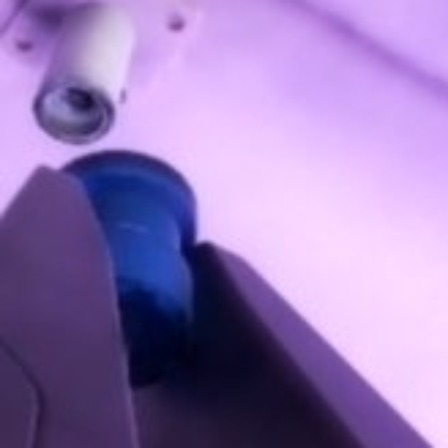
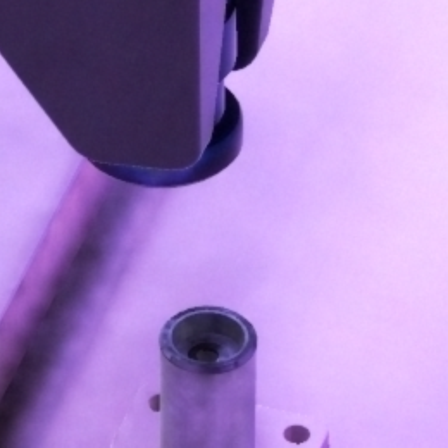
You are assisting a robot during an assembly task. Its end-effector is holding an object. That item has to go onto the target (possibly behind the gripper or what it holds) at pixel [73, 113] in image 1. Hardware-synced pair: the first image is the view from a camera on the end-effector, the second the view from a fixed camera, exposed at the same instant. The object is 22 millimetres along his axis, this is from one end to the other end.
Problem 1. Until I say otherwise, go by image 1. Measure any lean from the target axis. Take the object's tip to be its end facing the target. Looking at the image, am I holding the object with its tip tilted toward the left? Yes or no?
Yes

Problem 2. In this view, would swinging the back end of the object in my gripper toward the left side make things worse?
No

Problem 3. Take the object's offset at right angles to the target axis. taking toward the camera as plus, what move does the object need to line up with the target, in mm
-3.9 mm

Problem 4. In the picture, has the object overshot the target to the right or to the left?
It has overshot to the right.

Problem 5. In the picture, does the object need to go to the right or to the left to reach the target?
It needs to go to the left.

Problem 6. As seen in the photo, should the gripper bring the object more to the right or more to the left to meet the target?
It should bring it more to the left.
